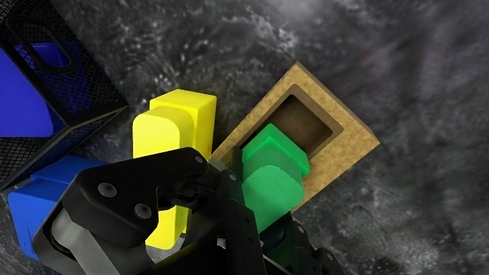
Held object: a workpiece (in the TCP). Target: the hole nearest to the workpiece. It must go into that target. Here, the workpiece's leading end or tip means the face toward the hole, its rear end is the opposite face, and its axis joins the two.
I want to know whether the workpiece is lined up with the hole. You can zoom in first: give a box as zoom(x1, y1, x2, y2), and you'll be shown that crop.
zoom(100, 25, 350, 275)
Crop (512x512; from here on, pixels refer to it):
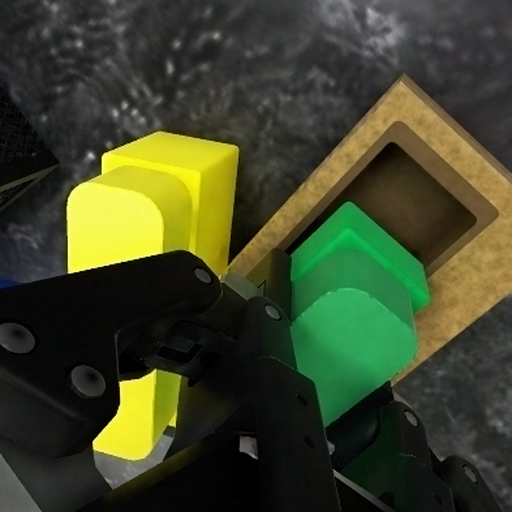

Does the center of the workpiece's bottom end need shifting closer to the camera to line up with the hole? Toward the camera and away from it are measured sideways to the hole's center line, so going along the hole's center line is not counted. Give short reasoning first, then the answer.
Leading end at (314, 298), hole at (357, 255)
Gap along the axis ≈ 3.9 mm
Pushed straight in, it lands at (317, 293)
Its miss has a component of 48.3 px farther from the camera
Scale that way ≈ 2.87 px/mm
Offset = 48.3 / 2.87 = 16.8 mm
Answer: Yes

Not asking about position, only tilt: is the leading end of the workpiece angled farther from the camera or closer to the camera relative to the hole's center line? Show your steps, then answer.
Leading end at (314, 298)
30 mm back along its center line: (307, 360)
If it were straight, that would be at (294, 350)
The difference has a component of 5.9 px farther from the camera
At about 3.16 px/mm, that's 5.9 / 3.16 = 1.9 mm
Its rear end leans asin(1.9 / 30) = 4° that way, so its leading end points closer to the camera
Answer: Closer

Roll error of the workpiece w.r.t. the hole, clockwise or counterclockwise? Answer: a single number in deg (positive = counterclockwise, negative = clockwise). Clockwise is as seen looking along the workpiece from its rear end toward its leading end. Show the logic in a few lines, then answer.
Across its leading end, its midline runs from (276, 267) to (351, 328)
Matched to the hole, that would run from (275, 268) to (352, 327)
So it's rolled about 2° clockwise
Answer: -2

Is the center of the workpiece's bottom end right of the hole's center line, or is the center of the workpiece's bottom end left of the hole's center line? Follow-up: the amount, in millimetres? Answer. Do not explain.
8.1 mm left

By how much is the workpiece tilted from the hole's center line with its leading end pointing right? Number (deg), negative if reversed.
-8
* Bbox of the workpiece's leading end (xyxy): [214, 198, 425, 381]
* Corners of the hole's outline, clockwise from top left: (391, 139), (479, 220), (327, 354), (250, 286)
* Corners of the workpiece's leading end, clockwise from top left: (214, 327), (348, 198), (425, 266), (286, 381)
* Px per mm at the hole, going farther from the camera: 3.0
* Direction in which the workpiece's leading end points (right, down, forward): [0.10, -0.44, 0.89]
